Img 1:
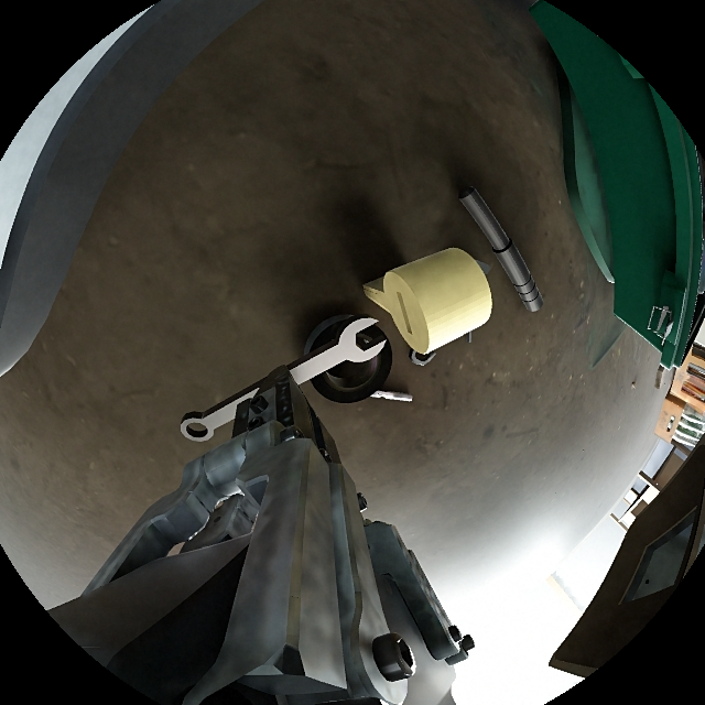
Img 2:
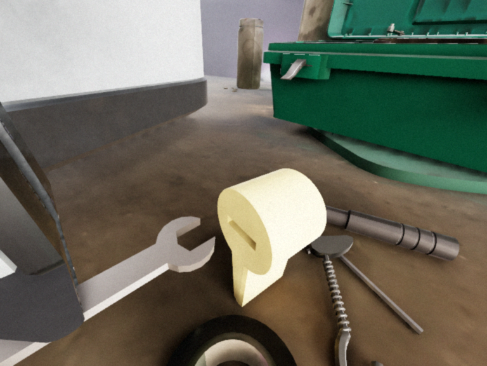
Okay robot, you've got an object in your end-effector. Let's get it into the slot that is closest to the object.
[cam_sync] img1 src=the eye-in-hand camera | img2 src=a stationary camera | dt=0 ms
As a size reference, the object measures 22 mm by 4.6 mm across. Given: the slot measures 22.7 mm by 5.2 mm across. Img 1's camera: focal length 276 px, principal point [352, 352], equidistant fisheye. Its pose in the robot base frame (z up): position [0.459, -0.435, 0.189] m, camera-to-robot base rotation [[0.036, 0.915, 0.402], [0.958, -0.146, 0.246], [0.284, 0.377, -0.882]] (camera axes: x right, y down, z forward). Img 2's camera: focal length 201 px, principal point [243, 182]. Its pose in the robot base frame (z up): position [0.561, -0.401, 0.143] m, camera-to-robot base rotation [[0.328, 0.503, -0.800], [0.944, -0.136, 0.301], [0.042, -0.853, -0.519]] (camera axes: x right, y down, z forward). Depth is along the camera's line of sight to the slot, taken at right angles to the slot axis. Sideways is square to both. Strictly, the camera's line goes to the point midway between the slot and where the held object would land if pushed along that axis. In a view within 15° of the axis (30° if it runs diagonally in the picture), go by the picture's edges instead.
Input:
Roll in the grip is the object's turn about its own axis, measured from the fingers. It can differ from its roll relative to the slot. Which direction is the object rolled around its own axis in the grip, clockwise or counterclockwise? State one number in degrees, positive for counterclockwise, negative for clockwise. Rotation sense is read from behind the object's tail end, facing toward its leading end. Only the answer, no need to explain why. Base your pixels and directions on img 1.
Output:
-10

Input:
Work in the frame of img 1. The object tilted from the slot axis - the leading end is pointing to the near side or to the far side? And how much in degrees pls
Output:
Near side, 4 deg

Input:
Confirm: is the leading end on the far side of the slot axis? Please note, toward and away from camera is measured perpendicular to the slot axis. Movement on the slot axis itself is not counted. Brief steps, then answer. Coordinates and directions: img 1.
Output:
Img 1: leading end at [380, 328], slot at [404, 313]
Img 2: leading end at [207, 230], slot at [240, 231]
Let g be the gap along the axis, d the offset away from img 1's camera, and s the offset downward in img 1
s ≈ 1.6 mm
In img 1 it looks 12.3 mm out along the axis: 0.94 g + 0.33 d = 12.3
In img 2 it looks -6.8 mm across the axis (down is positive): 0.89 d + 0.45 s = -6.8
Solving: g = 16.1 mm, d = -8.4 mm
So: No

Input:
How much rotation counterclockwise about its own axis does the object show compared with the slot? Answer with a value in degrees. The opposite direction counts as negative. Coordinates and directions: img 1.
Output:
-11

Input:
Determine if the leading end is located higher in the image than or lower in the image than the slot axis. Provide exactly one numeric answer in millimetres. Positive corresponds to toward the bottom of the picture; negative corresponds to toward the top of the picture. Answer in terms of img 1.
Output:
1.6

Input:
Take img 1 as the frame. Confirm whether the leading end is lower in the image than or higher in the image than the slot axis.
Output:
Lower

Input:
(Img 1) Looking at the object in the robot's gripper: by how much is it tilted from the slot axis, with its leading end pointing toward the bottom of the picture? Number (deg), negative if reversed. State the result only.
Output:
-3

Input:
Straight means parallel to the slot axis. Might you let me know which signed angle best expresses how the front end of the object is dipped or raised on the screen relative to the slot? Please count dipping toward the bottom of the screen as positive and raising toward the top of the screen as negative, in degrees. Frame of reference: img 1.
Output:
-3°

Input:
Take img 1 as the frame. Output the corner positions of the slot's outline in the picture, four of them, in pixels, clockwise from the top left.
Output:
[396, 291], [400, 293], [412, 335], [407, 331]

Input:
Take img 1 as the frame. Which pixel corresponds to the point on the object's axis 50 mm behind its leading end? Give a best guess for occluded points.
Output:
[280, 381]

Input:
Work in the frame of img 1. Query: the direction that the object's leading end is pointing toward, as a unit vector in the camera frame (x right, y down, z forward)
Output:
[0.88, -0.47, 0.03]

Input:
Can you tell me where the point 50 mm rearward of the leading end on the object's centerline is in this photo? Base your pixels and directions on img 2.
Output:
[56, 317]

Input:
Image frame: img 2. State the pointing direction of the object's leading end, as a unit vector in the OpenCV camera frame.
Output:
[0.75, -0.36, 0.56]

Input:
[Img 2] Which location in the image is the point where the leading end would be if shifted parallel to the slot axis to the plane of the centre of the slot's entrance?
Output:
[238, 215]

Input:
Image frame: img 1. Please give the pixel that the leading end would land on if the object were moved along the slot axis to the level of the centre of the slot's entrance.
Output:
[411, 313]

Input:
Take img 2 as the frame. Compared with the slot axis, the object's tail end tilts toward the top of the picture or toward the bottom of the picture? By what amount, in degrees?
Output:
Down, 5 deg

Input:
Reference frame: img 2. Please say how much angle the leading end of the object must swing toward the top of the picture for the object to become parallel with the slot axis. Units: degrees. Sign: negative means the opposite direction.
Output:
-5
